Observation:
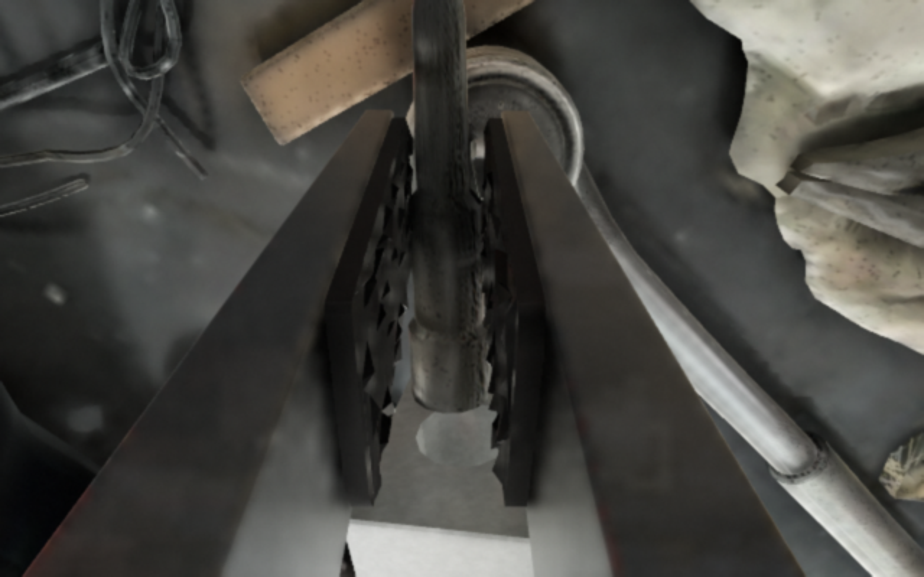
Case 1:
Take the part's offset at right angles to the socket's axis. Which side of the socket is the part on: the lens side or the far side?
the lens side
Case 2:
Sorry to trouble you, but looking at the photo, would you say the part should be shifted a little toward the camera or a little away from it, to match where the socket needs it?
away
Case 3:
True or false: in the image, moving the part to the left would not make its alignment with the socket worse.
False
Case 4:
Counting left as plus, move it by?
-1.8 mm
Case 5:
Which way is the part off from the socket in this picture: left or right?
left
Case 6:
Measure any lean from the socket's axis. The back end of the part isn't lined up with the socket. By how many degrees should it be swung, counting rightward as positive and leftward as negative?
-4.1°
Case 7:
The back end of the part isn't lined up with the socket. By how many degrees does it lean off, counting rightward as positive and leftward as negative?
+4.1°
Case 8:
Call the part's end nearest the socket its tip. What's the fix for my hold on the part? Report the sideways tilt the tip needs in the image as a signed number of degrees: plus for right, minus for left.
4.1°
